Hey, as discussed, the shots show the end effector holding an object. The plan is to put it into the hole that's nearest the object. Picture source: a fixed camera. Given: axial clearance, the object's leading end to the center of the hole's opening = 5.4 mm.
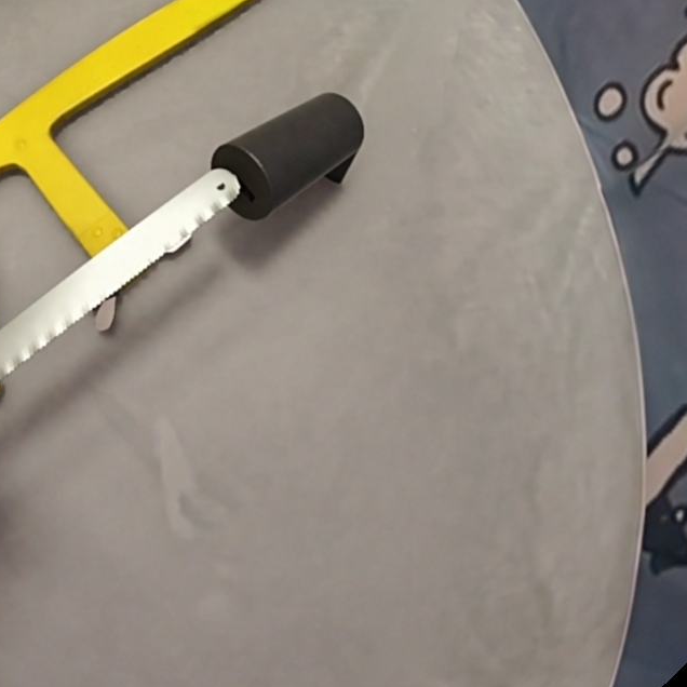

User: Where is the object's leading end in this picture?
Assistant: (235, 176)
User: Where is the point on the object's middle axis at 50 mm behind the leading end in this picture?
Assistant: (102, 276)
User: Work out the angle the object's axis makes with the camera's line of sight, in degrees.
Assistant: 68°
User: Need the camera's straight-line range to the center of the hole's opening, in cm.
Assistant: 14.7 cm
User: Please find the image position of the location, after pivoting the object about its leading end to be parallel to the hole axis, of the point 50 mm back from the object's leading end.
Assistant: (98, 259)
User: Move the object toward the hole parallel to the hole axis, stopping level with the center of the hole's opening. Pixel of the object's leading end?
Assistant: (247, 168)
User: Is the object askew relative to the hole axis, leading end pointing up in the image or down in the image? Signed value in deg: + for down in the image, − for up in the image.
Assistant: -5
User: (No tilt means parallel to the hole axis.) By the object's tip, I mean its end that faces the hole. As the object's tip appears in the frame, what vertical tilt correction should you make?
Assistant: Tip tilted down
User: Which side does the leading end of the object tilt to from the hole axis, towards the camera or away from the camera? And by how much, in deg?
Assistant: Towards, 14°
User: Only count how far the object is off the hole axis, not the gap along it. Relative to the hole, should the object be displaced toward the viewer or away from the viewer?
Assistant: Away from the viewer
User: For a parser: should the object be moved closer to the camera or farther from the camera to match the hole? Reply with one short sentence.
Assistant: It should be moved farther from the camera.
